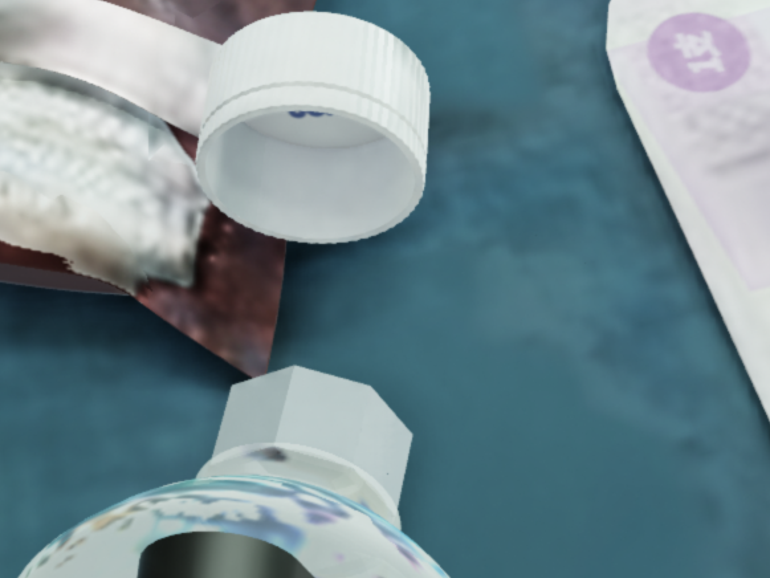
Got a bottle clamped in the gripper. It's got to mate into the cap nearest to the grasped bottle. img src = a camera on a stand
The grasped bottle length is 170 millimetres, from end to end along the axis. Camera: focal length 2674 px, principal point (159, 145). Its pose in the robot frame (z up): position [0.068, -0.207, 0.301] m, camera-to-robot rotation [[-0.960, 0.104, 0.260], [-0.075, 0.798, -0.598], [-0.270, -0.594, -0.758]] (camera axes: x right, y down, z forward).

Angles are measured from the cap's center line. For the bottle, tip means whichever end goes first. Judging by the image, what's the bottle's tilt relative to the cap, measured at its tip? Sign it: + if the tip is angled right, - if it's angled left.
6.2°
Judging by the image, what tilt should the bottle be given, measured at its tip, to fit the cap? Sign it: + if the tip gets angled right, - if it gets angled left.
-6.2°
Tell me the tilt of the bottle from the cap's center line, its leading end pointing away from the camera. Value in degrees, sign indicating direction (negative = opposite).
7.9
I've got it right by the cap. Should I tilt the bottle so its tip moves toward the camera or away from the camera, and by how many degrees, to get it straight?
Tip toward the camera, 7.9°
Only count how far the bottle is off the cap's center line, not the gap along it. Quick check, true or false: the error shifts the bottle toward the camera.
False
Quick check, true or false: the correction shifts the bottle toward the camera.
True
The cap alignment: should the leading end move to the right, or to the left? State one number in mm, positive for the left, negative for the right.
4.2
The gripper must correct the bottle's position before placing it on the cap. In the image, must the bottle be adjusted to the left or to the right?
To the left
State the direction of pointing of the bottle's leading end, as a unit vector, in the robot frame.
[-0.10, -0.98, -0.19]
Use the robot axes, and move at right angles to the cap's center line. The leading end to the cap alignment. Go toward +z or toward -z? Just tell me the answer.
+z
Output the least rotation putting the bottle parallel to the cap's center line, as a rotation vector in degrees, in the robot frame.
[-9, 0, 4]
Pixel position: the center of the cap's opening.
(309, 176)
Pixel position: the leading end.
(315, 433)
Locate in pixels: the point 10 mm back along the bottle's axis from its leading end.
(300, 494)
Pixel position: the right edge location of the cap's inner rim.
(414, 187)
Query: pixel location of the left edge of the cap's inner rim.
(204, 165)
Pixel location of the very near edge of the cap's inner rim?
(315, 111)
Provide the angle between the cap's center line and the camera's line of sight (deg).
52.8
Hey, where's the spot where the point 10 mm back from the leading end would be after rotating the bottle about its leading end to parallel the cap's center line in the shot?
(308, 502)
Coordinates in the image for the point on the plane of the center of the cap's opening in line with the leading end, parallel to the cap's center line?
(338, 206)
